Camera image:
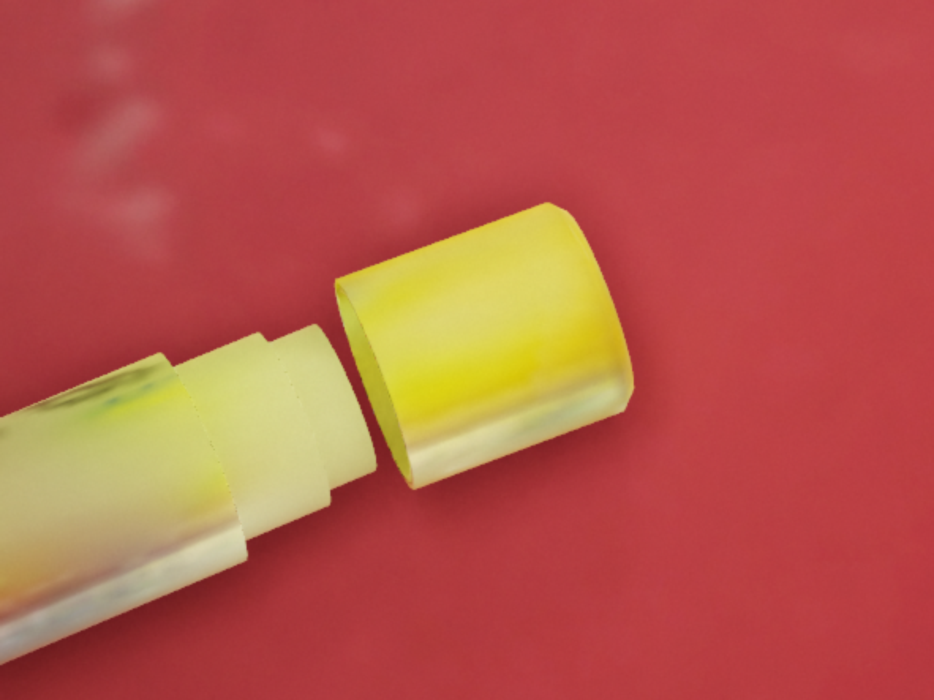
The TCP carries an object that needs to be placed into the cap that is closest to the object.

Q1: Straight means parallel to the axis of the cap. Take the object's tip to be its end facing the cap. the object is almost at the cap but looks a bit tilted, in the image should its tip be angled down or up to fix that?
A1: its tip should be angled down.

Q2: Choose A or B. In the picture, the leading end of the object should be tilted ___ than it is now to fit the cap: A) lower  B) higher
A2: A

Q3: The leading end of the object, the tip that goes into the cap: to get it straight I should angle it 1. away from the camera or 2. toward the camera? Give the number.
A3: 2

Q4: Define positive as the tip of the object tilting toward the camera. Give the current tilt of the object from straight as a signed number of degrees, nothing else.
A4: -2.4

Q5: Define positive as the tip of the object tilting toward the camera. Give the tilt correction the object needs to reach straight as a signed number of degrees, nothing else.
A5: 2.4
